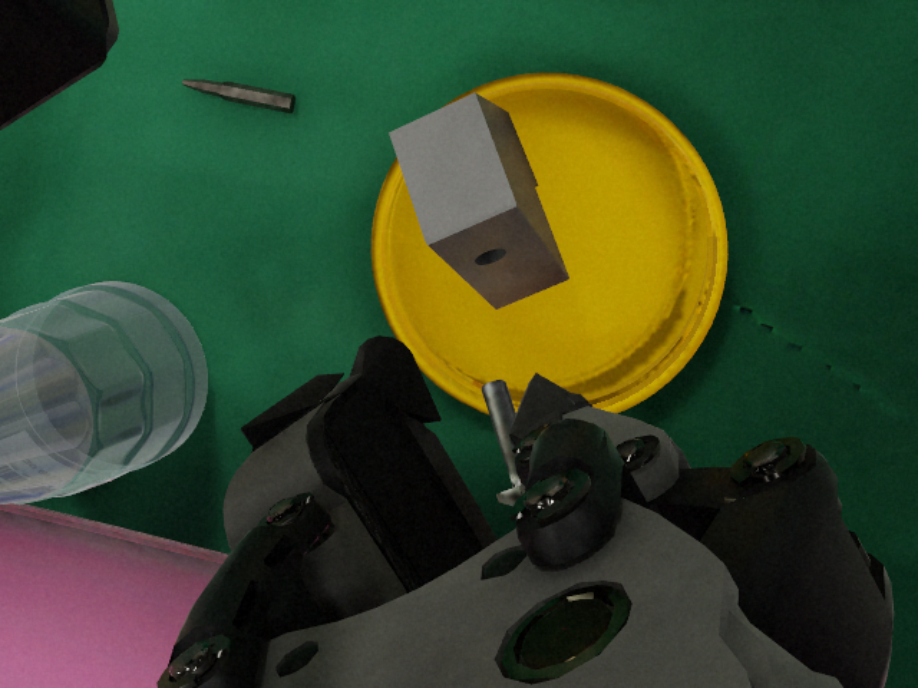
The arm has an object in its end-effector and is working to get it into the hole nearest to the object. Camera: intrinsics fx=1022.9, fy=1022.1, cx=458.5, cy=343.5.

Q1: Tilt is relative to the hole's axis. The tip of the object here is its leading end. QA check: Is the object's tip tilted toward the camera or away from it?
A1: The tip is tilted 7.3° toward the camera.
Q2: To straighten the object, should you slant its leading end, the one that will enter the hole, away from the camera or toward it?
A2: away
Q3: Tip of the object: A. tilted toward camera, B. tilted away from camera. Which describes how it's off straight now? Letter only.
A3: A
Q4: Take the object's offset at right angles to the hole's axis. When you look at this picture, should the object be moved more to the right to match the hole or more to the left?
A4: right
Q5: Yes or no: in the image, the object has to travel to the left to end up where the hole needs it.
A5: No
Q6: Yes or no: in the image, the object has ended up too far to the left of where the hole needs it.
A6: Yes
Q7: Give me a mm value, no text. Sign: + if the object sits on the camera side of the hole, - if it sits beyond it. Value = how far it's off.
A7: -2.3
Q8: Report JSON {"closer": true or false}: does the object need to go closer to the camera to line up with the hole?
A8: {"closer": true}
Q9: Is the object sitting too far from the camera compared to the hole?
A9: Yes
